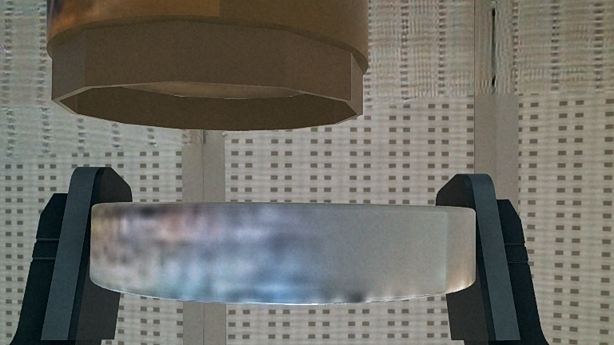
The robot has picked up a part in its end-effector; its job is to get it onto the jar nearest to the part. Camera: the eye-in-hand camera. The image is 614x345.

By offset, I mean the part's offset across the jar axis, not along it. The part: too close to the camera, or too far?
Too close
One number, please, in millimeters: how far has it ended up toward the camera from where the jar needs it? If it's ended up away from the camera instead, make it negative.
+14.4 mm
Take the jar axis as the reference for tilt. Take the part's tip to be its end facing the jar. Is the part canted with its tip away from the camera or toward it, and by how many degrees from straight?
Tip away from the camera, 4°
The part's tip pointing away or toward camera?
away
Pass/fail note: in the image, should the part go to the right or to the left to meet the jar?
To the left
